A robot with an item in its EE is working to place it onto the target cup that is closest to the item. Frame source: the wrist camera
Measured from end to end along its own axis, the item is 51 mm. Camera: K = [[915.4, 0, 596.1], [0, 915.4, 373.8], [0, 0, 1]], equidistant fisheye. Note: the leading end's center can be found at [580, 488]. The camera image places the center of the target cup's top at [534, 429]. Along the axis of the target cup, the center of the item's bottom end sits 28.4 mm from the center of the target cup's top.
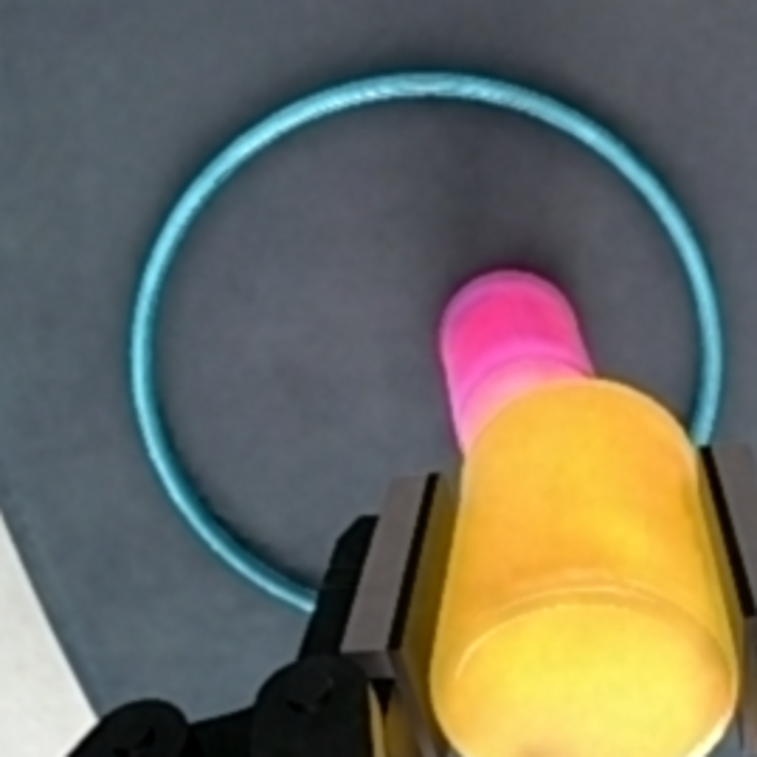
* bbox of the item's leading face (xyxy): [462, 378, 698, 586]
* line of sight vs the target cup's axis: 25°
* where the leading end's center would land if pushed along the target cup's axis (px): [555, 417]
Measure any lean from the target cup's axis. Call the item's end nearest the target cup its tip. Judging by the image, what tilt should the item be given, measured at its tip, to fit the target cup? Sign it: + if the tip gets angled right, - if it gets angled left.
-9°
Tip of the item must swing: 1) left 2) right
1
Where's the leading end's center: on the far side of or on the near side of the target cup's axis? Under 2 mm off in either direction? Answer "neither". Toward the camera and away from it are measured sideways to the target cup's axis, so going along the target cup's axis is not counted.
neither
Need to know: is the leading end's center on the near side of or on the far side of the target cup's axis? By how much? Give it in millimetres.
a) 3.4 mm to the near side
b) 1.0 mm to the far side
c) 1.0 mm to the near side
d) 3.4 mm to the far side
c
